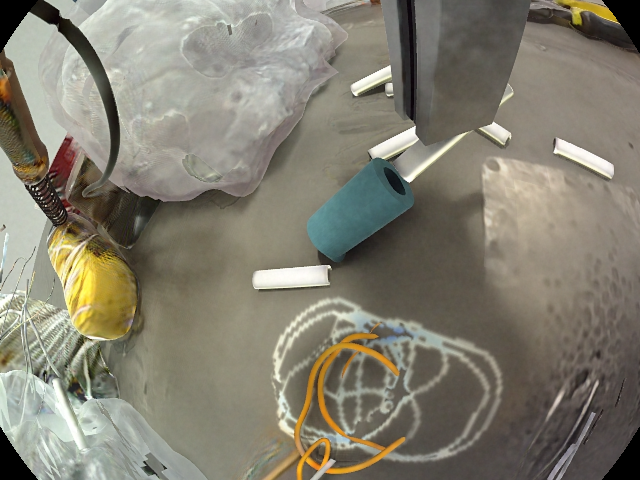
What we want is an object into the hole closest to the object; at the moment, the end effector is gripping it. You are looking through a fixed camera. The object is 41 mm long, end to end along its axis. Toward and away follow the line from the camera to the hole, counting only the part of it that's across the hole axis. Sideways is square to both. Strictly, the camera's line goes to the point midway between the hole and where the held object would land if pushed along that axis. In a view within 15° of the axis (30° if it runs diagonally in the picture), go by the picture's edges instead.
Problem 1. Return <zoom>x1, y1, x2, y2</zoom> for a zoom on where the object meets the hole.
<zoom>340, 120, 440, 220</zoom>
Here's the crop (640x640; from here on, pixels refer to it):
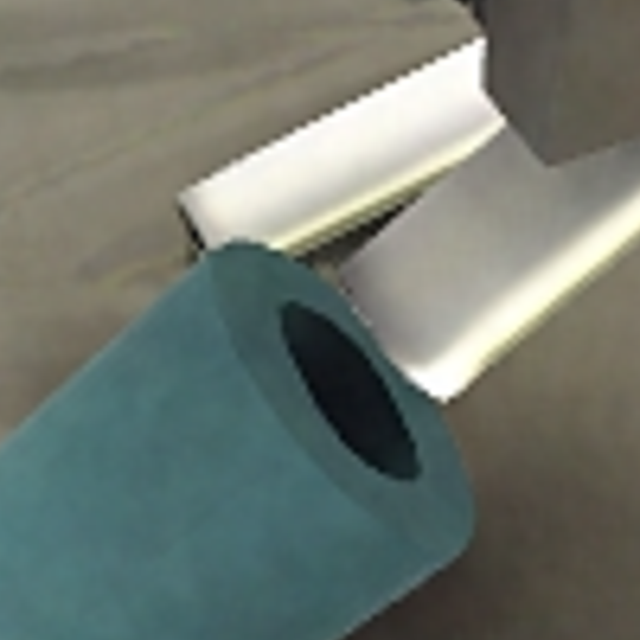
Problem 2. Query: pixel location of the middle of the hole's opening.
[350, 390]
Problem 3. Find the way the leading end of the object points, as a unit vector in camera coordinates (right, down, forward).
[-0.63, 0.53, 0.56]
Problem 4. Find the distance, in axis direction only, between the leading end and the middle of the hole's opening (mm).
3.5
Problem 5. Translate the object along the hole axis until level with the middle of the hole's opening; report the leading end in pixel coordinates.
[332, 382]
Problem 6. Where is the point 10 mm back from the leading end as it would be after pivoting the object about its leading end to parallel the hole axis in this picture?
[552, 203]
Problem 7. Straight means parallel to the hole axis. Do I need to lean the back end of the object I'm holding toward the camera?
Yes.
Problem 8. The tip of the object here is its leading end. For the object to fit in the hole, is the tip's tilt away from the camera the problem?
No
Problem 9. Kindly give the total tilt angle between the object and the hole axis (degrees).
8
